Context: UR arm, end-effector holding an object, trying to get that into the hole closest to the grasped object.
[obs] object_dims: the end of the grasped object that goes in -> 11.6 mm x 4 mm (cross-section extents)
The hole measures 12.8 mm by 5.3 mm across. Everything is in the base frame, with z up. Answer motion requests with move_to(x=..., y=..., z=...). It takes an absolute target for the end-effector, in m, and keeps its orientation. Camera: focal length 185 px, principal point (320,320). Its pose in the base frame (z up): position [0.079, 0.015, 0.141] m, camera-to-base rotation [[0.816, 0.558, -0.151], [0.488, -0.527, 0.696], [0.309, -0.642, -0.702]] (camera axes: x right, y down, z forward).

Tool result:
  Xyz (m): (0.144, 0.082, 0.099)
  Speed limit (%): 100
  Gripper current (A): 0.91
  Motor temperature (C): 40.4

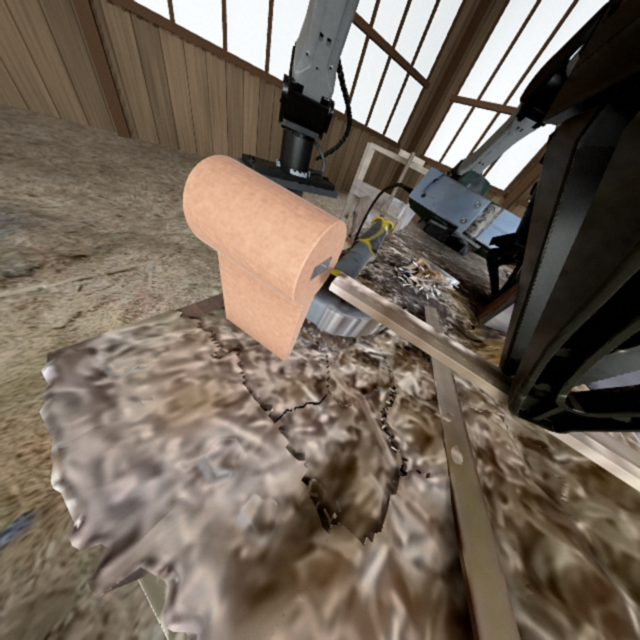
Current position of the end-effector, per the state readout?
(0.144, 0.082, 0.099)
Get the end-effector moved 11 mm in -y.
move_to(x=0.144, y=0.071, z=0.099)
